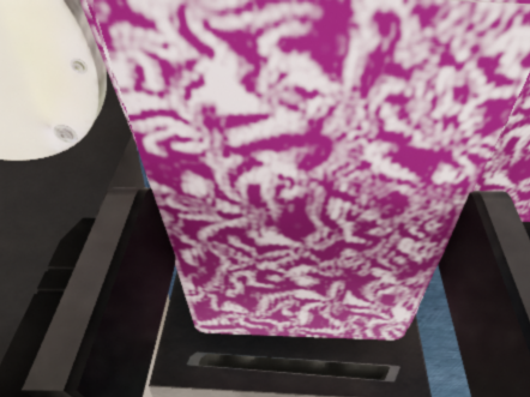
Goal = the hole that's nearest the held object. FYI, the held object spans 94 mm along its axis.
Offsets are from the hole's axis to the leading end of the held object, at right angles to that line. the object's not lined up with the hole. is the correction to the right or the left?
to the right
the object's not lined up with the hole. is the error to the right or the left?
to the left
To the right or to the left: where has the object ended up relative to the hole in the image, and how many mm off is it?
To the left, 1.3 mm
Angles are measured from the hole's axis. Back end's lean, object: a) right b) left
b
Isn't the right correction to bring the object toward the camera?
Yes
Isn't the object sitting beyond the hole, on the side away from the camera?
Yes
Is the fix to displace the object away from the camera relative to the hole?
No
